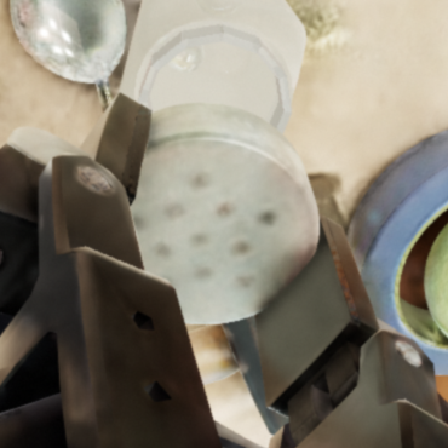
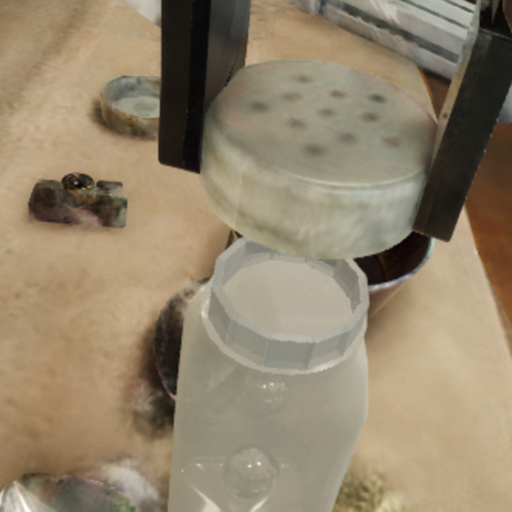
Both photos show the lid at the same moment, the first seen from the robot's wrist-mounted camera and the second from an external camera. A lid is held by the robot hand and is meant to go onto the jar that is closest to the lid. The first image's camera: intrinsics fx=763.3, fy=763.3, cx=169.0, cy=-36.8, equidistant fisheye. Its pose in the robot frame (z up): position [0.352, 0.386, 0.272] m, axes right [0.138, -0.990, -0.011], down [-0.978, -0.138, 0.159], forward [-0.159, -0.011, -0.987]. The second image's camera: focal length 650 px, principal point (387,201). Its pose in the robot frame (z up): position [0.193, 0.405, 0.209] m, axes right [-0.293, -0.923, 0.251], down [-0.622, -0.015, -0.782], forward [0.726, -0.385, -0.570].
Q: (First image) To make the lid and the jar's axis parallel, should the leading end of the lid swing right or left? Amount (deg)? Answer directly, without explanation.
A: Left, 1 degree

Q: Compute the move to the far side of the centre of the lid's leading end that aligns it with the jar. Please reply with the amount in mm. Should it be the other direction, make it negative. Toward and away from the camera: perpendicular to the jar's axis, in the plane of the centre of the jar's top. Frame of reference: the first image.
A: -6

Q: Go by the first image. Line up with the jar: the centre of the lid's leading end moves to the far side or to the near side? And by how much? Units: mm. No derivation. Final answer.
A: Near side, 6 mm

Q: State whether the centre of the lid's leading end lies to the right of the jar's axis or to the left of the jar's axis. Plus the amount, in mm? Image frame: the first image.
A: Left, 5 mm

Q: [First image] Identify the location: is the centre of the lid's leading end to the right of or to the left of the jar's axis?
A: Left
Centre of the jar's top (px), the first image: (215,107)
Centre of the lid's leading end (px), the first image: (202,196)
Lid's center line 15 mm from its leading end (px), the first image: (202,235)
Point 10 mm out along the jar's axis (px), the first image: (217,123)
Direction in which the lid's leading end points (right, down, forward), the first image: [0.03, -0.17, 0.98]
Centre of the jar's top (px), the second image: (293,281)
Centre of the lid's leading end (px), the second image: (313,186)
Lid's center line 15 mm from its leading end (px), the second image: (328,118)
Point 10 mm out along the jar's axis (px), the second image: (300,247)
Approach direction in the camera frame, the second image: [-0.25, 0.78, 0.57]
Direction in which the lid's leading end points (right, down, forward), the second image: [-0.23, 0.77, 0.59]
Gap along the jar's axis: 32 mm
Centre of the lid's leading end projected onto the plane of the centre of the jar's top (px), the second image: (286,306)
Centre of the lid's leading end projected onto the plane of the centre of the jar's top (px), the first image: (198,135)
